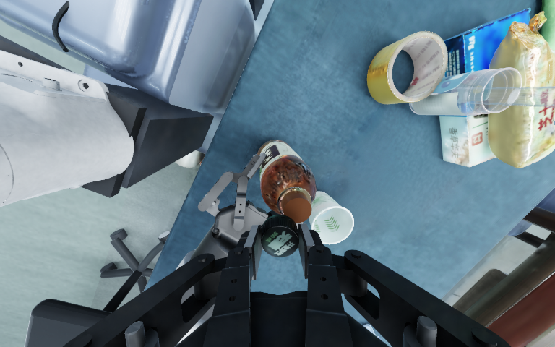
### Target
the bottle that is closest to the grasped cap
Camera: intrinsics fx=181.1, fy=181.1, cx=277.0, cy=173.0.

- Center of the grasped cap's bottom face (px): [279, 230]
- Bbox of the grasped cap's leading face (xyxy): [261, 214, 297, 245]
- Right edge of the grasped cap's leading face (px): [297, 226]
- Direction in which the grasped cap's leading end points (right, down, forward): [0.01, -0.29, 0.96]
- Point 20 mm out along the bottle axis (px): [302, 224]
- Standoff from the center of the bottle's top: 6 mm
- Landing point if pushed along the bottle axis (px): [279, 226]
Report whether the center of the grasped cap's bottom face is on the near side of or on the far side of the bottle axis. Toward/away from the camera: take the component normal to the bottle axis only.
Far side
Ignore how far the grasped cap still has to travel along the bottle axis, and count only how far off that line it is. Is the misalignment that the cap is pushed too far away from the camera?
Yes
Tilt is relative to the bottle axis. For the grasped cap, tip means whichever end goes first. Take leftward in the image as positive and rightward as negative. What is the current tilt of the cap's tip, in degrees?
-5°
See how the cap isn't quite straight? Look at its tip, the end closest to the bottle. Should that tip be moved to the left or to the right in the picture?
Left
